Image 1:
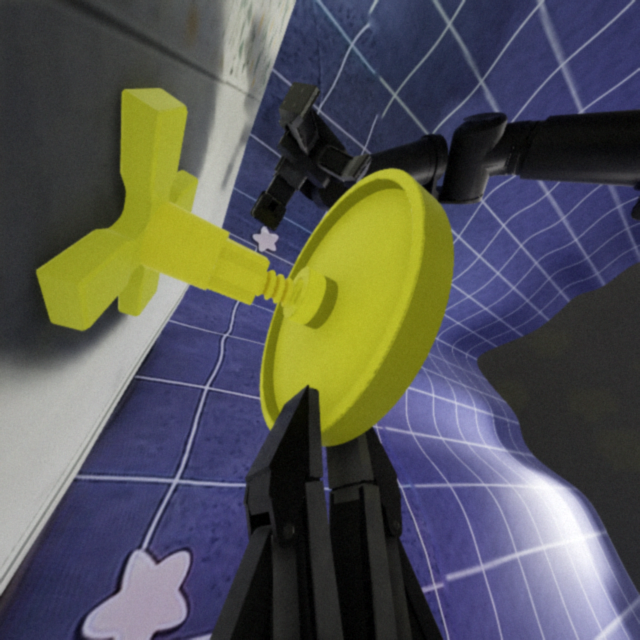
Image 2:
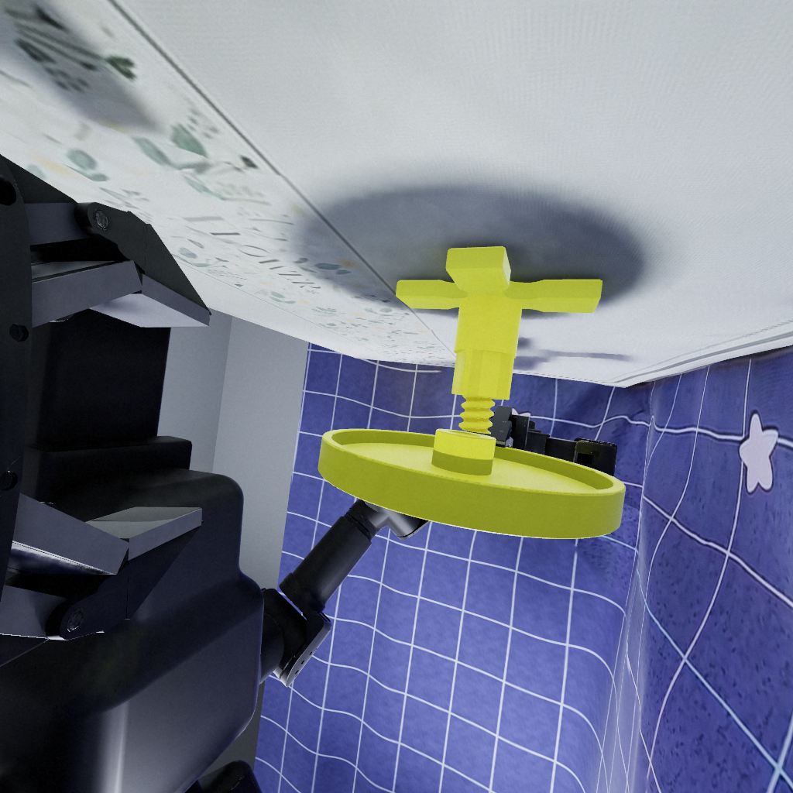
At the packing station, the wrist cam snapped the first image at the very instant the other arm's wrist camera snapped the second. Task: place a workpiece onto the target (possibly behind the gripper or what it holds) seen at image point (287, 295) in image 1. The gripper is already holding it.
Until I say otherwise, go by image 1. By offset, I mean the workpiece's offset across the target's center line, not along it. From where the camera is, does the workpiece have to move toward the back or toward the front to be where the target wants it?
back
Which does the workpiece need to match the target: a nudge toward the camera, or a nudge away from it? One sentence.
It needs a nudge away from the camera.
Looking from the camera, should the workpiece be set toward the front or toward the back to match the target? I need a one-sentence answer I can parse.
It should be set toward the back.
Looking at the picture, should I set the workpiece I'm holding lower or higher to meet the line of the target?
lower
